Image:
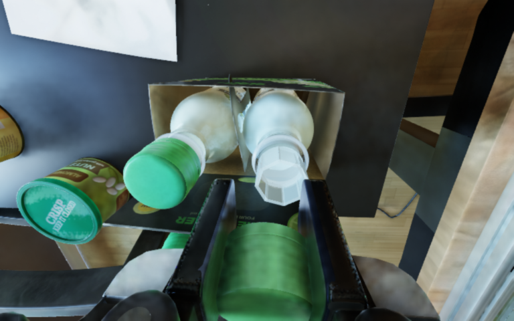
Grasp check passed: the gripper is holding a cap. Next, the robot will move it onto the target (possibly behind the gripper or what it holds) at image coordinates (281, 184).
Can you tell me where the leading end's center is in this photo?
(266, 248)
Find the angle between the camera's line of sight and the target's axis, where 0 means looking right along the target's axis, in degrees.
32°
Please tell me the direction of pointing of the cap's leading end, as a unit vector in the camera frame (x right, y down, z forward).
[0.07, -0.59, 0.81]
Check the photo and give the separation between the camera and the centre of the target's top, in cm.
8.1 cm
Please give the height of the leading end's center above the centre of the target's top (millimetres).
21.9 mm
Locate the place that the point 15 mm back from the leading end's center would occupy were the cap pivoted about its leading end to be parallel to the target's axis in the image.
(264, 297)
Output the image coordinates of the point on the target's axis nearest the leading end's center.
(284, 224)
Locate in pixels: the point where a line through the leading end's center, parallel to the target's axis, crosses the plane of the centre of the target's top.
(267, 204)
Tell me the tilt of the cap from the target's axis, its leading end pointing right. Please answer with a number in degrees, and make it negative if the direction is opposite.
1
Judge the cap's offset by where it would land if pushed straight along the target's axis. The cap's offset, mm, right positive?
-5.7 mm
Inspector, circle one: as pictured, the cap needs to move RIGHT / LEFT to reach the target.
Right
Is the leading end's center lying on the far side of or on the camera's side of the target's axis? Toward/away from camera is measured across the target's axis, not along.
far side
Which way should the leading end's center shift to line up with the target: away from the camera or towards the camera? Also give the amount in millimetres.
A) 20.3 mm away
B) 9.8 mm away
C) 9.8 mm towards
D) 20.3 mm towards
C
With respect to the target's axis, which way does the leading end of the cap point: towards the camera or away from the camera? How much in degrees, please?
towards, 11°
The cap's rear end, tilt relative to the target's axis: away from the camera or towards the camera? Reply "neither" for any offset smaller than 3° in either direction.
away
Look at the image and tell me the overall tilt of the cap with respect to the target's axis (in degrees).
11°
